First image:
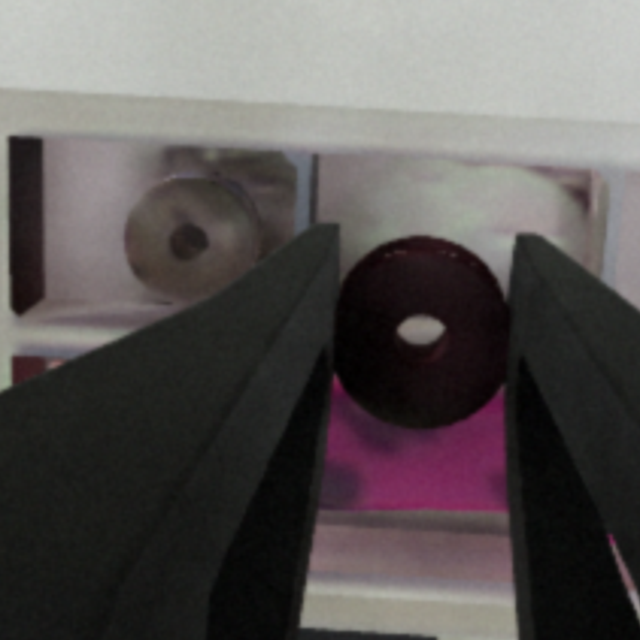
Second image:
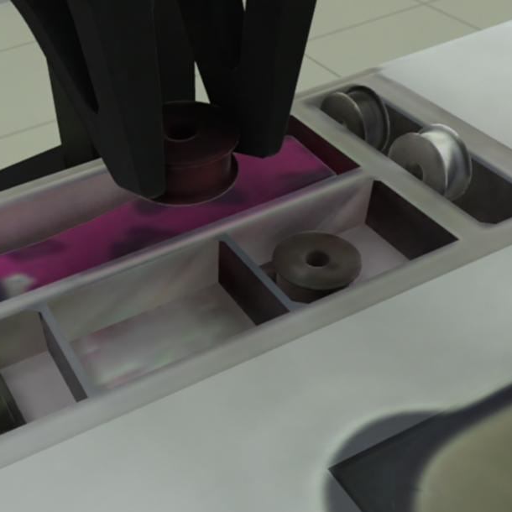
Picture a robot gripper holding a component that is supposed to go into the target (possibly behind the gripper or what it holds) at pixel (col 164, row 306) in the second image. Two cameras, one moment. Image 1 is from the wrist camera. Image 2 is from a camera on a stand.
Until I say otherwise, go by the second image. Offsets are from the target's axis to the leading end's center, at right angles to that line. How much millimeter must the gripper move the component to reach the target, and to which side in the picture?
4.7 mm to the left
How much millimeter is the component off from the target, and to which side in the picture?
4.7 mm to the right
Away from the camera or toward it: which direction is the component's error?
Away from the camera.
